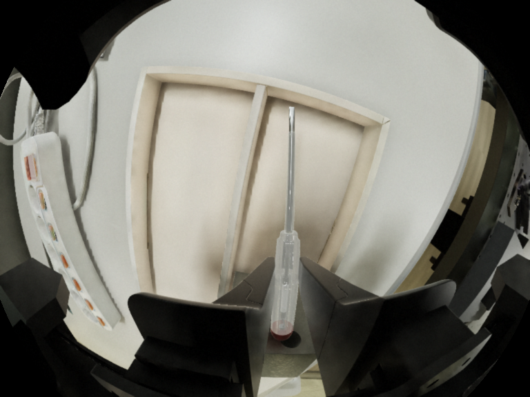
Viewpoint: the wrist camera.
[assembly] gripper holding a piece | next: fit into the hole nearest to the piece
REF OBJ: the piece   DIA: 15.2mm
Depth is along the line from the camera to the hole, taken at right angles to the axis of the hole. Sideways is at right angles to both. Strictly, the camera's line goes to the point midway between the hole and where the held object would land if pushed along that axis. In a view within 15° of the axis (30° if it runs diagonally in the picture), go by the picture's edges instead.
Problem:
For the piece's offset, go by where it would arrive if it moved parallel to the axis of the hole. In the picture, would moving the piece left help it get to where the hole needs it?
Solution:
No
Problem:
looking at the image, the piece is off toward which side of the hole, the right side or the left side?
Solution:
the left side
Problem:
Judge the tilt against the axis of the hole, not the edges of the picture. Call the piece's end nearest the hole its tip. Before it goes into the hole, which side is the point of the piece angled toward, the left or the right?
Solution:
It's angled toward the right.
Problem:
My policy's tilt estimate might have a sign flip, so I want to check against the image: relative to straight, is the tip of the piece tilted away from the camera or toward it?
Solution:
The tip is tilted toward the camera.
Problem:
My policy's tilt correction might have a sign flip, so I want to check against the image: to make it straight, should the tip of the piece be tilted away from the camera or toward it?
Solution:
The tip should be tilted away from the camera.
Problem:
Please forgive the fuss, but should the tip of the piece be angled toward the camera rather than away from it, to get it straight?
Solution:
No
